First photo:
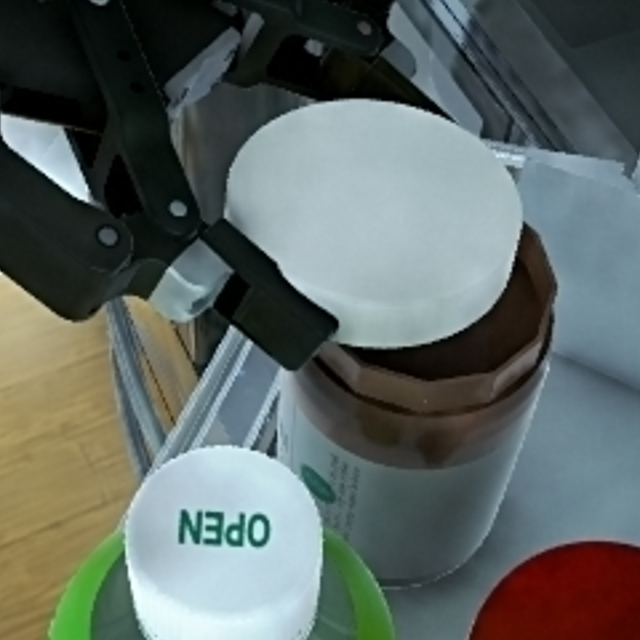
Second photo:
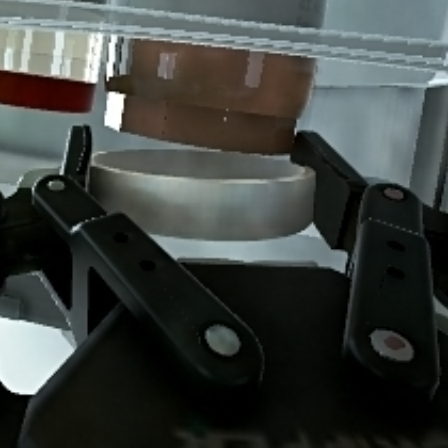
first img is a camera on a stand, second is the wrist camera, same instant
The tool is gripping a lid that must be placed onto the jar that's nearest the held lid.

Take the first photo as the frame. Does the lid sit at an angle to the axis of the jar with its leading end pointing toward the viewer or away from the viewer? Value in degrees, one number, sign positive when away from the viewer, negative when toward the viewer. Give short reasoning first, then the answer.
If it were straight, the lid would be seen about 39° from end-on
It's seen about 45° from end-on
Its rear end leans 45 - 39 = 6° away from the viewer, so its leading end points toward the viewer
Answer: -6

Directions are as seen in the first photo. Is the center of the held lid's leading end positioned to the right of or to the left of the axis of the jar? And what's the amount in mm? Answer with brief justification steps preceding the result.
Leading end at [369, 237], jar at [429, 275]
Gap along the axis ≈ 6.7 mm
Pushed straight on, it lands at [367, 253]
Its miss has a component of 64.6 px to the left
Scale that way ≈ 3.86 px/mm
Offset = 64.6 / 3.86 = 16.7 mm
Answer: 16.7 mm left

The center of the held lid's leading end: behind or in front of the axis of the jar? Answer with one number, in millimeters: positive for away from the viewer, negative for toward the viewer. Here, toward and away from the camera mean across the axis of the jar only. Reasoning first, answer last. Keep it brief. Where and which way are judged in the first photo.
The first photo: leading end at [369, 237], jar at [429, 275]
The second photo: leading end at [193, 161], jar at [194, 136]
Let g be the gap along the axis, d the offset away from the first photo's camera, and s the offset to the right in the first photo
s ≈ -16.8 mm
In the first photo it looks 6.6 mm out along the axis: 0.61 g + 0.79 d + 0.03 s = 6.6
In the second photo it looks 8.1 mm out along the axis: 1.0 g + 0.02 d - 0.08 s = 8.1
Solving: g = 6.7 mm, d = 3.8 mm
Answer: 3.8
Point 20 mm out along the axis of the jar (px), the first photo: [439, 227]
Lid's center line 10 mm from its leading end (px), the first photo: [374, 209]
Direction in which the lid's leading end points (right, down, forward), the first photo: [-0.13, 0.67, 0.73]
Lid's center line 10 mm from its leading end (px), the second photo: [192, 190]
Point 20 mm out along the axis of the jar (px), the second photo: [186, 189]
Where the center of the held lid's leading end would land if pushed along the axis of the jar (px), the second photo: [196, 141]

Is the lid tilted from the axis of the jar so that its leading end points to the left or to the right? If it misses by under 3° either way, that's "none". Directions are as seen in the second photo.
Left

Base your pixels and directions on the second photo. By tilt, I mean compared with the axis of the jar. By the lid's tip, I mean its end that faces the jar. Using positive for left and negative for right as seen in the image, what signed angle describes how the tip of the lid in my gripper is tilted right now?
7°
